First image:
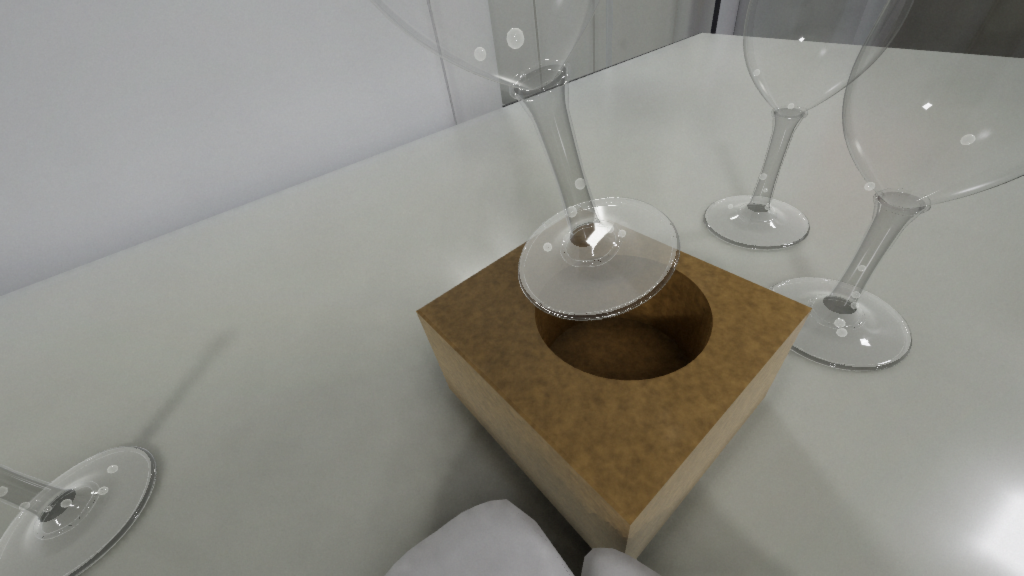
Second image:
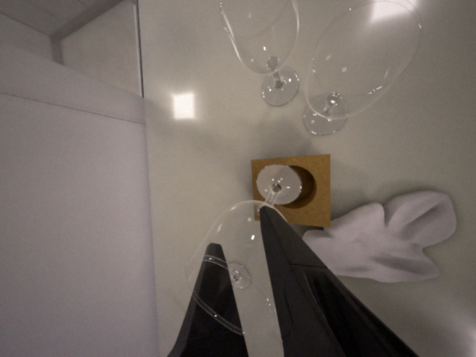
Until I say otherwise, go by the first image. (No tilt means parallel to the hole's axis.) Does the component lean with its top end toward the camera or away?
toward

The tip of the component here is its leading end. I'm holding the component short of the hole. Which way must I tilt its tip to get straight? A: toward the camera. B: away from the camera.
A

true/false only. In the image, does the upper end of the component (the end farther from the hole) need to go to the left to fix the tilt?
false

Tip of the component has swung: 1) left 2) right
2

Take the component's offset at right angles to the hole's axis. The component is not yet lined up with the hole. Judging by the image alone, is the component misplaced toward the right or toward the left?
Toward the left

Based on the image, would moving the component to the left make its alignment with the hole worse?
Yes

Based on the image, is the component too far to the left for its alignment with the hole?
Yes

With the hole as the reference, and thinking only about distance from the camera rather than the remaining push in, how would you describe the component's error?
Further from the camera than the target
